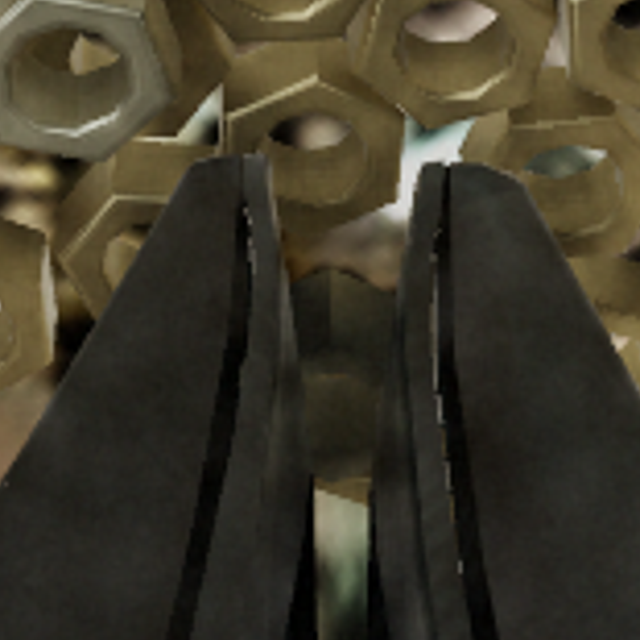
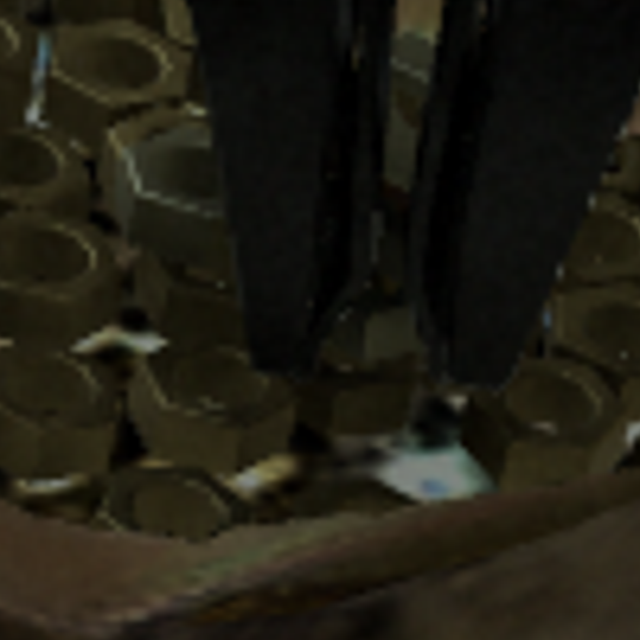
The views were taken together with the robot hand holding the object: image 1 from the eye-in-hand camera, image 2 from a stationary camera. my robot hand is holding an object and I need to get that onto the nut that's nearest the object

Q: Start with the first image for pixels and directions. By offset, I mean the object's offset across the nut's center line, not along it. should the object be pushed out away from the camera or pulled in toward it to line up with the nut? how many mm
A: pulled in toward the camera, 4 mm
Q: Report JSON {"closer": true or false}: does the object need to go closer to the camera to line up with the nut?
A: {"closer": true}
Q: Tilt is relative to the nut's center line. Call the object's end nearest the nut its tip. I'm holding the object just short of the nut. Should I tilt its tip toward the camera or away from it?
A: Away from the camera.
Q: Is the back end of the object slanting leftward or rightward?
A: It slants leftward.
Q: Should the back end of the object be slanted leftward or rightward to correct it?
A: It should be slanted rightward.
